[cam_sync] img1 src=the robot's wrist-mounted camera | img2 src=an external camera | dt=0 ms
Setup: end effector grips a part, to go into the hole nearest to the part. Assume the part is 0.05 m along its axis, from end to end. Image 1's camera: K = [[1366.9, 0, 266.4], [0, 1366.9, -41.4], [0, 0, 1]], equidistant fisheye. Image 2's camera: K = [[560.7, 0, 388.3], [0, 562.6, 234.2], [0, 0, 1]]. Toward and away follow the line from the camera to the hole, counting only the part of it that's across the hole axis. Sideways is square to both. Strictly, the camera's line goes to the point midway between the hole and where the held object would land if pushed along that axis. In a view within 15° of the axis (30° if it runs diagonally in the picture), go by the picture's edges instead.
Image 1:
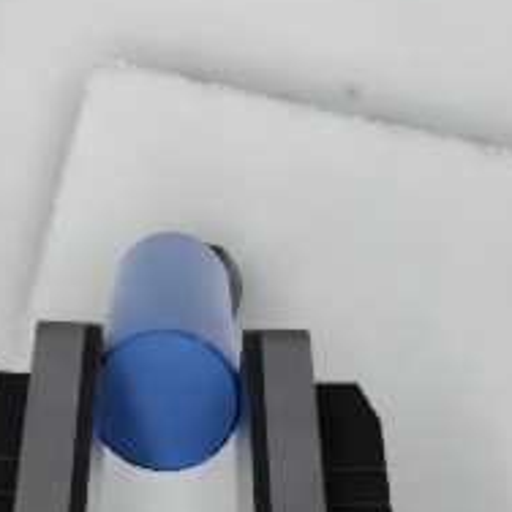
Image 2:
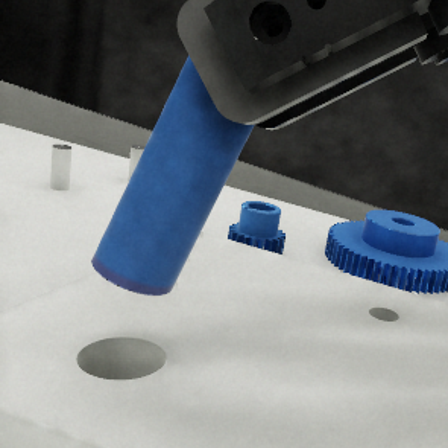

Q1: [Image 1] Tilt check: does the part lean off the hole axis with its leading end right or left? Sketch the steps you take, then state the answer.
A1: Leading end at [171, 286]
50 mm back along its center line: [167, 402]
If it were straight, that would be at [101, 267]
The difference has a component of 62.5 px right
At about 9.51 px/mm, that's 62.5 / 9.51 = 6.6 mm
Its tail end leans asin(6.6 / 50) = 8° that way, so its leading end points left
So: Left
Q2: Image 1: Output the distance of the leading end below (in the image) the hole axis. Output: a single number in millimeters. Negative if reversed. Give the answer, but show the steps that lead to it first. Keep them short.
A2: Leading end at [171, 286], hole at [186, 290]
Gap along the axis ≈ 18.2 mm
Pushed straight in, it lands at [188, 291]
Its miss has a component of 1.3 px down in the image
Scale that way ≈ 6.5 px/mm
Offset = 1.3 / 6.5 = 0.2 mm
So: +0.2
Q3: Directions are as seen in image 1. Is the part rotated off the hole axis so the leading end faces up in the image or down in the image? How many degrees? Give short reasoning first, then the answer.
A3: Leading end at [171, 286]
50 mm back along its center line: [167, 402]
If it were straight, that would be at [101, 267]
The difference has a component of 134.3 px down in the image
At about 9.54 px/mm, that's 134.3 / 9.54 = 14.1 mm
Its tail end leans asin(14.1 / 50) = 16° that way, so its leading end points up in the image
So: Up, 16°
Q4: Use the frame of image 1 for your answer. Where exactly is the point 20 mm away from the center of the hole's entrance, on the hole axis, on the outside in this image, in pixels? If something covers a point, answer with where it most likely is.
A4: [167, 284]
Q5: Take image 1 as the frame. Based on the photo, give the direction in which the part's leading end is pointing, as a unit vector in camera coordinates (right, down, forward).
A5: [-0.06, -0.01, 1.00]
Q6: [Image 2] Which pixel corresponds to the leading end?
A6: [132, 276]
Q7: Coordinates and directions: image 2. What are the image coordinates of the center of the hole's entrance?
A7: [122, 356]
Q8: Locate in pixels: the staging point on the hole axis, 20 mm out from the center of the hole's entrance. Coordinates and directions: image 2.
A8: [131, 268]
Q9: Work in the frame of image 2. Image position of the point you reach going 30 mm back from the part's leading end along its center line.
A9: [197, 143]
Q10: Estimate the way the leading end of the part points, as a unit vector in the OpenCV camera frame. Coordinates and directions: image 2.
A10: [-0.48, 0.87, 0.11]
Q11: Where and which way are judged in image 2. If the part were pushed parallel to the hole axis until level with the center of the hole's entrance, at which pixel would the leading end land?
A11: [124, 356]
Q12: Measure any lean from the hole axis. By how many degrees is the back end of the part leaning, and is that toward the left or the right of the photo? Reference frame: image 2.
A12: 18°, toward the right.
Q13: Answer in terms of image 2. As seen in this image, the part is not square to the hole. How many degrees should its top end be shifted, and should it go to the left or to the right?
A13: 18 degrees, to the left
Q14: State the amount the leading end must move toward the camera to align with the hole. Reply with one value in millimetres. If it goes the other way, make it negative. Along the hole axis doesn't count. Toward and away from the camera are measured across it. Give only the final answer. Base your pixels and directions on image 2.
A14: +0.1
